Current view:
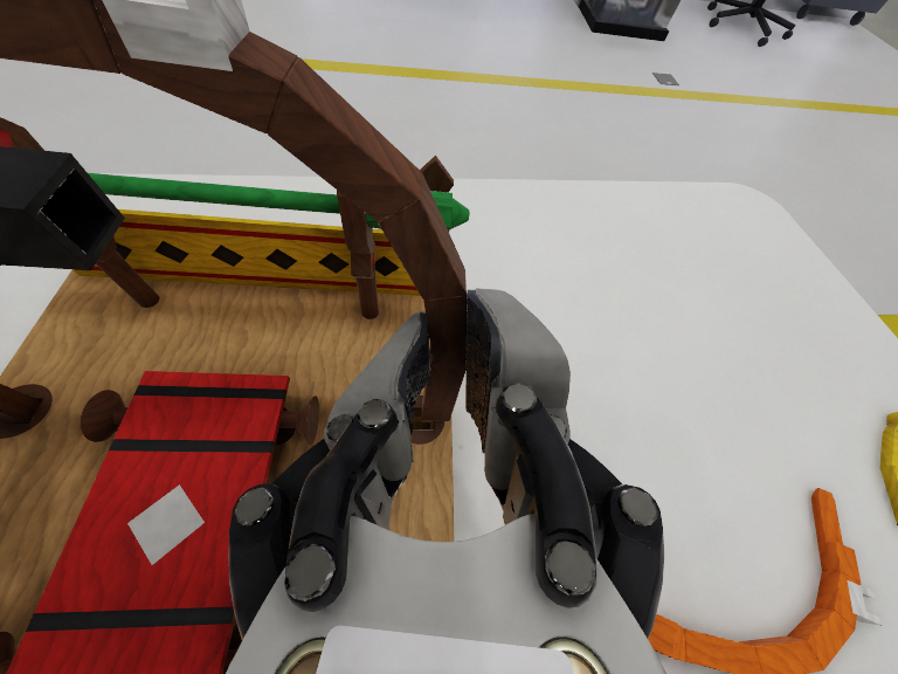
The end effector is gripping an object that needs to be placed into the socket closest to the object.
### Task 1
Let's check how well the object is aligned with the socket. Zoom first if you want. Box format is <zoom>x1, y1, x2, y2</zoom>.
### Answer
<zoom>360, 340, 480, 460</zoom>
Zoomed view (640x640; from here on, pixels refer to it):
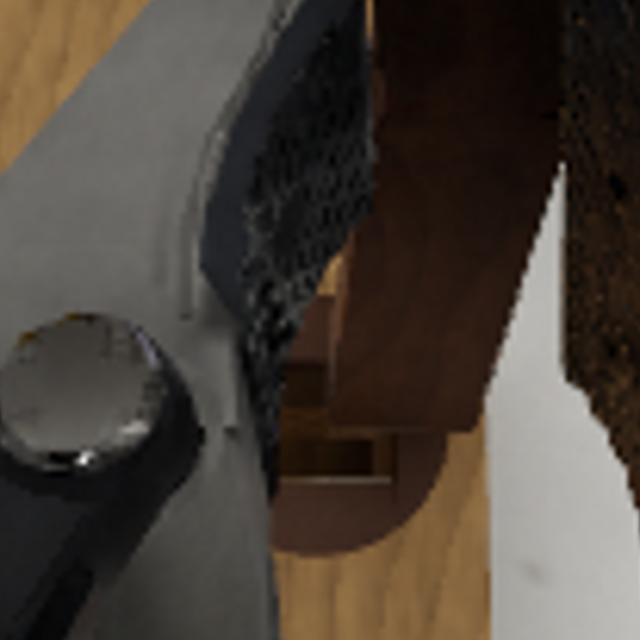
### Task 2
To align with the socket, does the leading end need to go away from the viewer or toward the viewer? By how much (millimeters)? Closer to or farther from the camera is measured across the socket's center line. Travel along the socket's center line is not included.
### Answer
toward, 2.5 mm
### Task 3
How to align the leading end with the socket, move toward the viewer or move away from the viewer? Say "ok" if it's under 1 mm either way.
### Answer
toward
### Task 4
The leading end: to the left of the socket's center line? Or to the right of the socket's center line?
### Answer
right
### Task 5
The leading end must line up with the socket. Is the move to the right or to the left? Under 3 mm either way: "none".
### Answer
left
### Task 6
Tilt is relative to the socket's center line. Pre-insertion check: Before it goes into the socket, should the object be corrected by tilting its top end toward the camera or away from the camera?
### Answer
Its top end should be tilted 4° toward the camera.
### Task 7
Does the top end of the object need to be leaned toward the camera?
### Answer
Yes
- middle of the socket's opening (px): [318, 420]
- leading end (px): [399, 391]
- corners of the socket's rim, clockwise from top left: [245, 362], [394, 367], [392, 479], [239, 475]
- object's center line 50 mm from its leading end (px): [452, 153]
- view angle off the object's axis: 23 deg
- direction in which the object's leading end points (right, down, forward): [-0.12, 0.56, 0.82]
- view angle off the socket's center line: 18 deg
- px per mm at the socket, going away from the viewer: 9.4
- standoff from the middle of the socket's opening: 6.8 mm
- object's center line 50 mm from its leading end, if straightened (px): [451, 189]
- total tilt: 4 deg
